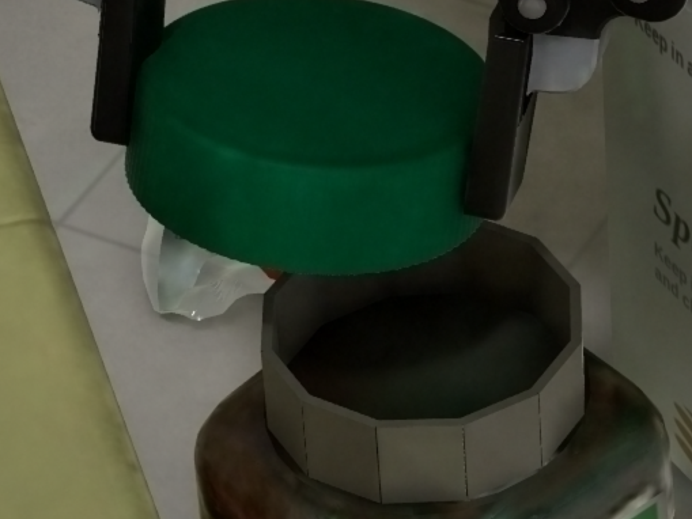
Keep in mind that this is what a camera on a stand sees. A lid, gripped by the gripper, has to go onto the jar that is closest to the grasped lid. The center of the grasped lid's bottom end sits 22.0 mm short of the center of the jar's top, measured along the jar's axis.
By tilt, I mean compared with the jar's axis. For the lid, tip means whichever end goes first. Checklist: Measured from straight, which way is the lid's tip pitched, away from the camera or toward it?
The tip is pitched 10° toward the camera.
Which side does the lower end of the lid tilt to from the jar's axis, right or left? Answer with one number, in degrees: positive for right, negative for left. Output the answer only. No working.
-9
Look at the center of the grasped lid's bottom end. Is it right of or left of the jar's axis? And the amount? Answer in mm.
Left, 18.8 mm
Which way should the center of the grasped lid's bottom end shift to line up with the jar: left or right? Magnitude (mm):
Right, 18.8 mm
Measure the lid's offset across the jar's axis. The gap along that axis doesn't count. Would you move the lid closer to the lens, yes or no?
Yes
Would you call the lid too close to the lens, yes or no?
No
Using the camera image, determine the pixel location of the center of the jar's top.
x=420, y=318
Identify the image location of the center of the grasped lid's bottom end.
x=307, y=180
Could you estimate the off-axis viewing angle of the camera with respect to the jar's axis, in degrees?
48 degrees
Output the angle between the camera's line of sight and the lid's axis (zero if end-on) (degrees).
60 degrees
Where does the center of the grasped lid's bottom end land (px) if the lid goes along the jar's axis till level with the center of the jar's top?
x=314, y=270
